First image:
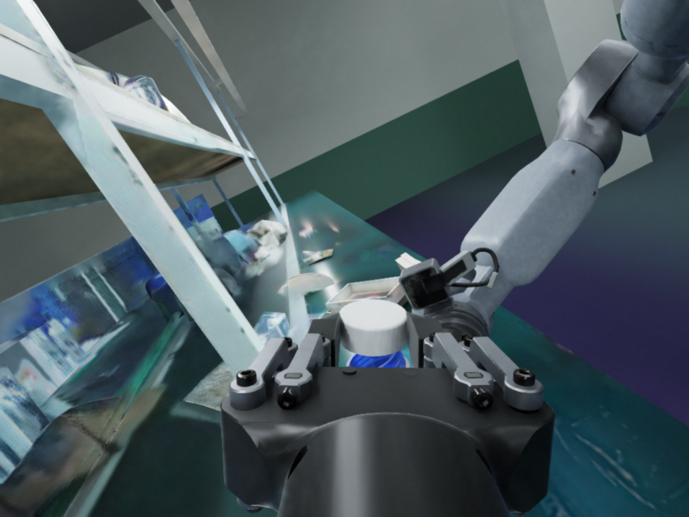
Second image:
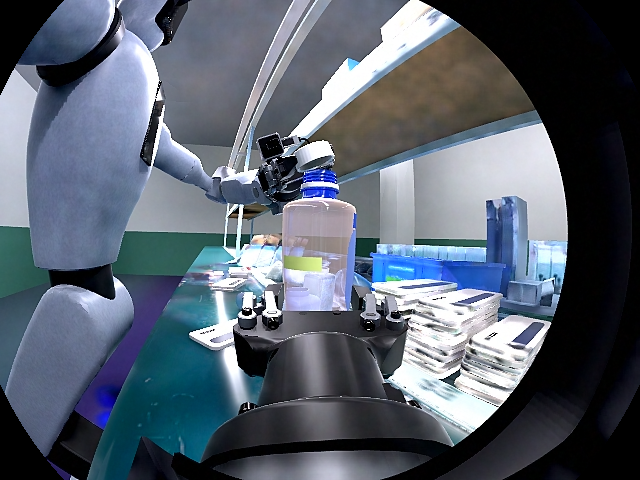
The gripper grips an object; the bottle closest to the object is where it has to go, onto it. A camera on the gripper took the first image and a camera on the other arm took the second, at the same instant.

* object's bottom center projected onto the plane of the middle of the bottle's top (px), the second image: (315, 172)
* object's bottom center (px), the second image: (316, 163)
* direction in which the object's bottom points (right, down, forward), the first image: [0.02, 0.95, 0.32]
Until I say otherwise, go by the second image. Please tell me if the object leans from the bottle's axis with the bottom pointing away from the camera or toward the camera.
away
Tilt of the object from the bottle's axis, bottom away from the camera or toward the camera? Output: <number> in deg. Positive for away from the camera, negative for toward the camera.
4
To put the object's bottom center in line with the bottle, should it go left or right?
right
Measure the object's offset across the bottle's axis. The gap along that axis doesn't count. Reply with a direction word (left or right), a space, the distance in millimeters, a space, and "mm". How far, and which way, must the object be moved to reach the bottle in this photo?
right 3.9 mm
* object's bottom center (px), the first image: (373, 338)
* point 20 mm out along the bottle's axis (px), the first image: (355, 325)
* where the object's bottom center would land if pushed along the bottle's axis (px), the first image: (379, 350)
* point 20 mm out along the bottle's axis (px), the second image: (320, 153)
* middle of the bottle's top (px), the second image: (320, 173)
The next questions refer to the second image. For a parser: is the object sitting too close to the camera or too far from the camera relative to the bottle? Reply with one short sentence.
It is too close to the camera.
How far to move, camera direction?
4.3 mm away from the camera.
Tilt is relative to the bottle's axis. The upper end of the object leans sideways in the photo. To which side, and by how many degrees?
Left, 24°
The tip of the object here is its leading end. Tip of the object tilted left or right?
Right
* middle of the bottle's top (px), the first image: (371, 356)
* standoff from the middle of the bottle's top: 8.1 mm
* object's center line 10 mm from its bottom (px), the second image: (312, 154)
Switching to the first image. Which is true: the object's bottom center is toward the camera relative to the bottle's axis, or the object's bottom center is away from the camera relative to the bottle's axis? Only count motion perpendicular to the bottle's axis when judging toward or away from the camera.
away
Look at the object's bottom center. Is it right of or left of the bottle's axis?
right
